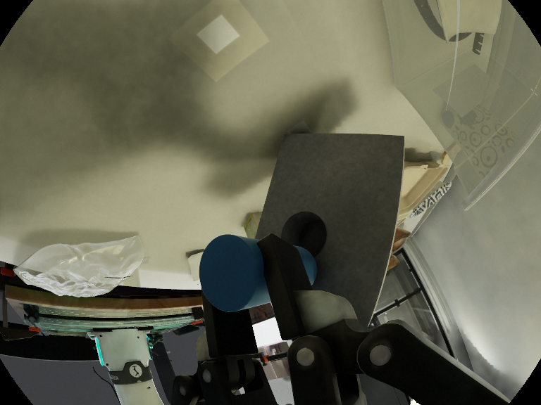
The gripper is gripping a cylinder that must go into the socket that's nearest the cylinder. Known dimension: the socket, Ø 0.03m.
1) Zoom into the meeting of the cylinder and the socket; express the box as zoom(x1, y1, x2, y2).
zoom(130, 180, 330, 380)
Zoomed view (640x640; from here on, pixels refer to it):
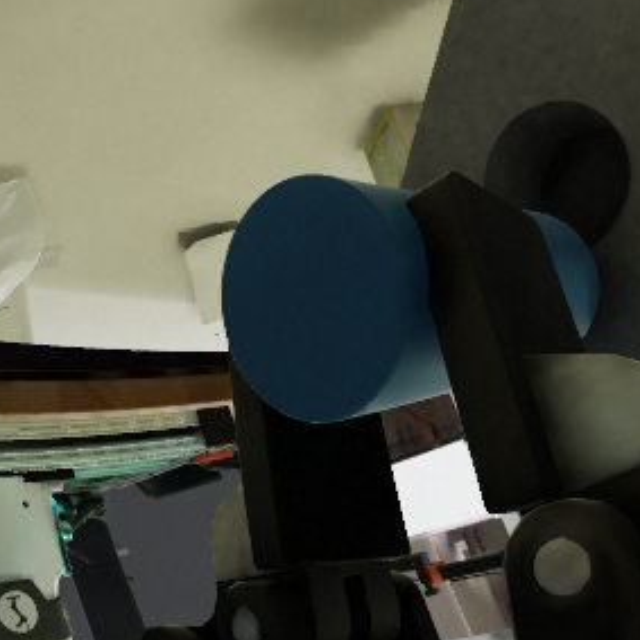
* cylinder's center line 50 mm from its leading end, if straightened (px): (346, 286)
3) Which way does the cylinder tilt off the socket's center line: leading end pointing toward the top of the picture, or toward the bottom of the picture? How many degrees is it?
up, 1.4°
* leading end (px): (525, 288)
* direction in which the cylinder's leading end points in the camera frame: [0.52, 0.24, 0.82]
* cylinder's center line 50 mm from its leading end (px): (351, 298)
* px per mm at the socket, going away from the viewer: 4.8
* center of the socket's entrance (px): (553, 178)
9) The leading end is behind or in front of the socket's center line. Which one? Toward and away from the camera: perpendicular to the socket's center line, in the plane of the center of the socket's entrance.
behind
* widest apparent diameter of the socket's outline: 159 px
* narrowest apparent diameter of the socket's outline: 143 px
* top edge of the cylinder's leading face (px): (537, 212)
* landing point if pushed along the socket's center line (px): (530, 288)
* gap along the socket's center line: 2.2 mm
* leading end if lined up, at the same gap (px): (549, 176)
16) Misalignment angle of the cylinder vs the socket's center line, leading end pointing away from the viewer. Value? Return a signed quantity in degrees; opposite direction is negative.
1.3
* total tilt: 1.9°
